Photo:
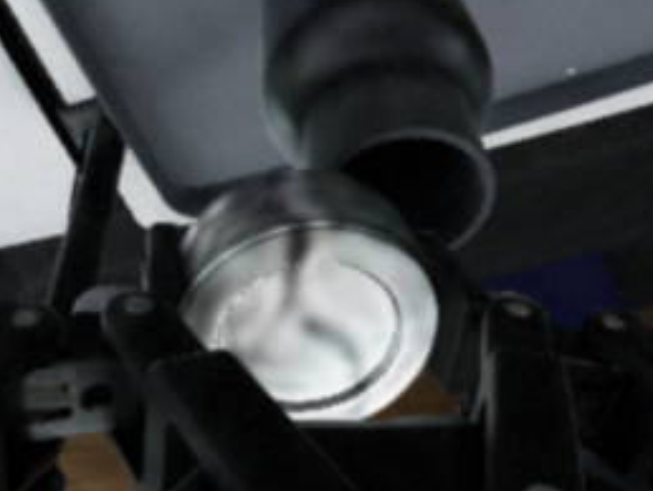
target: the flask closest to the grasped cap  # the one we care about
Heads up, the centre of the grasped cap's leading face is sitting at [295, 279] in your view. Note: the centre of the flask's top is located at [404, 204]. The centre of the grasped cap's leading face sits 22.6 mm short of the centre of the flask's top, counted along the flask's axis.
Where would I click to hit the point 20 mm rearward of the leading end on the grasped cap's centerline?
[308, 332]
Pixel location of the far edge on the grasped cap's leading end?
[315, 369]
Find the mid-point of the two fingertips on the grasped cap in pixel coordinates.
[289, 258]
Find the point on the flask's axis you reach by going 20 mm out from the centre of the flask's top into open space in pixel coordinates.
[416, 263]
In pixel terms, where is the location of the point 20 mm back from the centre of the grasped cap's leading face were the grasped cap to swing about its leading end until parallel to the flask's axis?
[298, 351]
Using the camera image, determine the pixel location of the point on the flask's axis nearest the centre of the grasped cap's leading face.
[418, 272]
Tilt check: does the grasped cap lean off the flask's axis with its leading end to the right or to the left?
Left
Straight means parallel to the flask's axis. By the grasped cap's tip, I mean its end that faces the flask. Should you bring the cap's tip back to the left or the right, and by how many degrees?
The right, 8°
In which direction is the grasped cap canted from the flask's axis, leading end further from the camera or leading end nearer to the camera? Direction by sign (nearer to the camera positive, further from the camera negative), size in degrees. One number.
-15
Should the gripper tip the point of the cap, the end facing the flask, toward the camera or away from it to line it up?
Toward the camera
